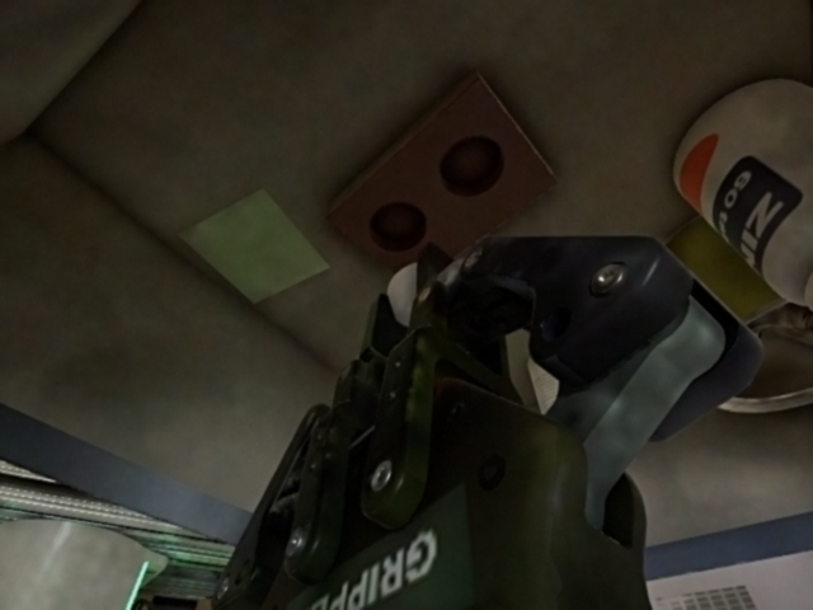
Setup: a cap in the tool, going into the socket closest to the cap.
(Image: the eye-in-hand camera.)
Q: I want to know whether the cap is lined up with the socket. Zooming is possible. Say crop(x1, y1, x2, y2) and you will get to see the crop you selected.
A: crop(320, 140, 500, 320)
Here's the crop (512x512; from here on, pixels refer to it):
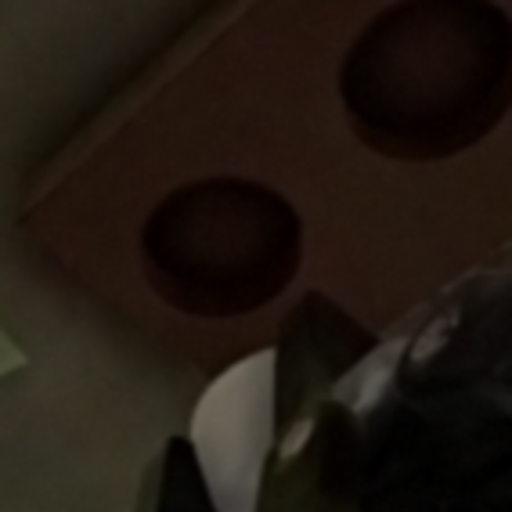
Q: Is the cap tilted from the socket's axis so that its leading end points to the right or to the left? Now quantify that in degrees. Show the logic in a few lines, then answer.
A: Leading end at (276, 409)
10 mm back along its center line: (298, 462)
If it were straight, that would be at (279, 459)
The difference has a component of 18.7 px to the right
At about 7.59 px/mm, that's 18.7 / 7.59 = 2.5 mm
Its tail end leans asin(2.5 / 10) = 14° that way, so its leading end points to the left
=> 14 deg left
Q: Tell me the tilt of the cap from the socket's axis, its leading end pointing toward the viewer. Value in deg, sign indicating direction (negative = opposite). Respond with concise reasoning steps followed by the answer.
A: Leading end at (276, 409)
10 mm back along its center line: (298, 462)
If it were straight, that would be at (279, 459)
The difference has a component of 5.8 px away from the viewer
At about 5.6 px/mm, that's 5.8 / 5.6 = 1.0 mm
Its tail end leans asin(1.0 / 10) = 6° that way, so its leading end points toward the viewer
=> 6
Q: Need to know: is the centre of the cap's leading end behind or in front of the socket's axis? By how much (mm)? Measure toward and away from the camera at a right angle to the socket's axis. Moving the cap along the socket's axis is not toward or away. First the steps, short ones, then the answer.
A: Leading end at (276, 409), socket at (220, 250)
Gap along the axis ≈ 35.5 mm
Pushed straight in, it lands at (268, 265)
Its miss has a component of 16.8 px away from the viewer
Scale that way ≈ 5.39 px/mm
Offset = 16.8 / 5.39 = 3.1 mm
=> 3.1 mm behind
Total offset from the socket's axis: 8.1 mm
